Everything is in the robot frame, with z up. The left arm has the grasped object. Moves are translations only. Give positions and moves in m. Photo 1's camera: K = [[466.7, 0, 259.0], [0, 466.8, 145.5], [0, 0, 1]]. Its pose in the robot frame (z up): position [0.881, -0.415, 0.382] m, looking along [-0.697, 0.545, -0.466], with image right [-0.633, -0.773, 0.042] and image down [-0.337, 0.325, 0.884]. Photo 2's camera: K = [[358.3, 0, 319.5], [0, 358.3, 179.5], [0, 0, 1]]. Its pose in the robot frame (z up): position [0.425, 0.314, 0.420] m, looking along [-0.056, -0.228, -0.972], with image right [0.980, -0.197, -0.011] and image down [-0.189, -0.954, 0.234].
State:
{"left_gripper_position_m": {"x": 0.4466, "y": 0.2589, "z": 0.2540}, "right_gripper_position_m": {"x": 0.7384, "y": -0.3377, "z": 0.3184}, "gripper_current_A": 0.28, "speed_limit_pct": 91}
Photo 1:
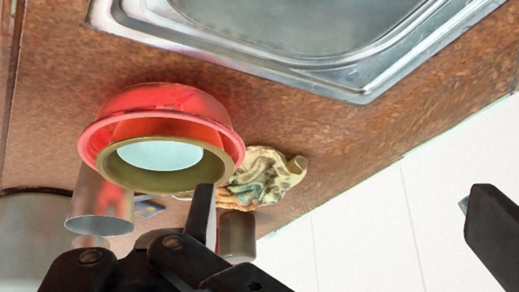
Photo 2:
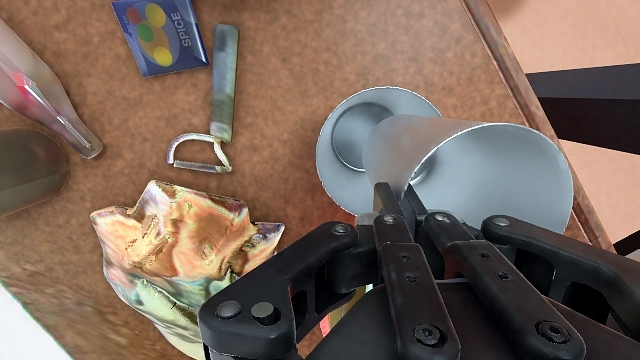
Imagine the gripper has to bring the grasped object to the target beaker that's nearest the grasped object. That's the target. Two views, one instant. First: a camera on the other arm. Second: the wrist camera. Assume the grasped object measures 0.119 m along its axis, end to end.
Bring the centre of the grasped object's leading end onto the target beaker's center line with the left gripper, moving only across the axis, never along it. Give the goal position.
{"x": 0.4381, "y": 0.2532, "z": 0.2540}

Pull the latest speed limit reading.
91%
